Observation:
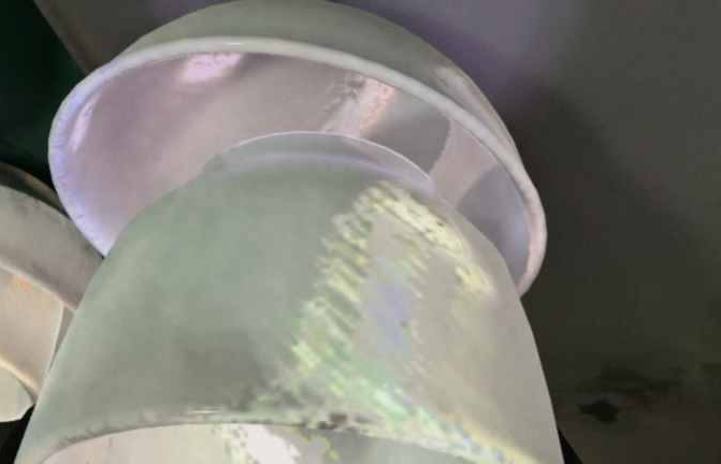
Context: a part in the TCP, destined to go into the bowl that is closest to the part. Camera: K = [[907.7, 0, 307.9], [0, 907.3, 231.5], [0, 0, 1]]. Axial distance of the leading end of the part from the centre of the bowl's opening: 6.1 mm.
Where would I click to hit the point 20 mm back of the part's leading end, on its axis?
(306, 325)
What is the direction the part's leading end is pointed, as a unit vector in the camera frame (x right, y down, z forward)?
[0.07, -0.82, 0.57]
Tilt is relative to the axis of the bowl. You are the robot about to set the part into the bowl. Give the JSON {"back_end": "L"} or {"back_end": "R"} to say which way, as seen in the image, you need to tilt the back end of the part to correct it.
{"back_end": "L"}
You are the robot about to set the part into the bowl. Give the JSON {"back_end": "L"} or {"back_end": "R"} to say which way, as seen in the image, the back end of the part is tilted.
{"back_end": "R"}
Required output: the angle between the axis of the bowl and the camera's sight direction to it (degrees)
56
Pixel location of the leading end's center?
(316, 216)
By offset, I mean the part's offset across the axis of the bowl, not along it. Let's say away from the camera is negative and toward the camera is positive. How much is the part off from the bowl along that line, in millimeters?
+15 mm
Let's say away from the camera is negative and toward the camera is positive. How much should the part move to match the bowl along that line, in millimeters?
-15 mm
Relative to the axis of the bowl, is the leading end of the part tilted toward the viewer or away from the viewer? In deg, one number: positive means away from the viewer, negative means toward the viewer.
1
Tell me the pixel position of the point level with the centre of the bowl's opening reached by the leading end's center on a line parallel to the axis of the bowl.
(323, 186)
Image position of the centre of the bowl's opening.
(289, 229)
